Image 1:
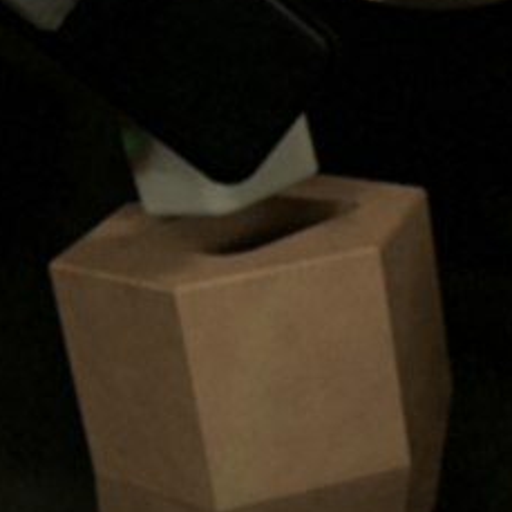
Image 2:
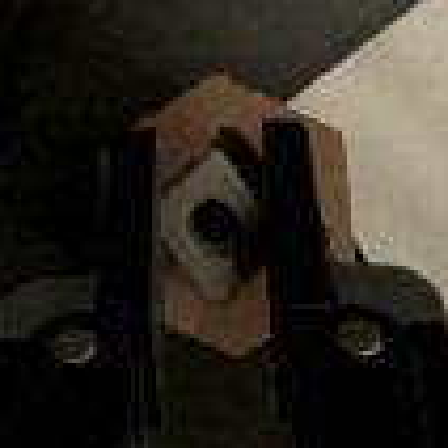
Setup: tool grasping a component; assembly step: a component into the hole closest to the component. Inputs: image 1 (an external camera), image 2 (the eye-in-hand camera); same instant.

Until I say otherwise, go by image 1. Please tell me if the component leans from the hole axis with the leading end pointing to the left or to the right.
right

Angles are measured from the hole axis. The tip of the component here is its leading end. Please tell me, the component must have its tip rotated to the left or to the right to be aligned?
To the left.

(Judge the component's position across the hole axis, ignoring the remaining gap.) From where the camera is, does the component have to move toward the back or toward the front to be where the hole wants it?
front

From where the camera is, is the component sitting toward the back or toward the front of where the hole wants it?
back

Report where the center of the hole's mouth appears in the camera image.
[242, 223]

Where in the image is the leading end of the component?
[233, 195]

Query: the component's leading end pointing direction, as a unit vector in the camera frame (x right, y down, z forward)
[0.19, 0.91, 0.38]

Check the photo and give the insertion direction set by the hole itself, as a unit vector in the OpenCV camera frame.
[0.10, 0.92, 0.38]

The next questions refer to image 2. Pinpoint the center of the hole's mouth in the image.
[226, 214]

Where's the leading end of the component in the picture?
[214, 217]

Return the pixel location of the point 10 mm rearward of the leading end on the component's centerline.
[213, 223]

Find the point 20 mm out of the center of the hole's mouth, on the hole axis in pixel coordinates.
[229, 215]

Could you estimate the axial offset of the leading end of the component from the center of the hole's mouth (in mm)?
3.2

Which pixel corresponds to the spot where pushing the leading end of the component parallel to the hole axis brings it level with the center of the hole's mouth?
[213, 217]

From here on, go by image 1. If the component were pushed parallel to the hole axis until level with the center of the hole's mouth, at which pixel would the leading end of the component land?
[237, 220]
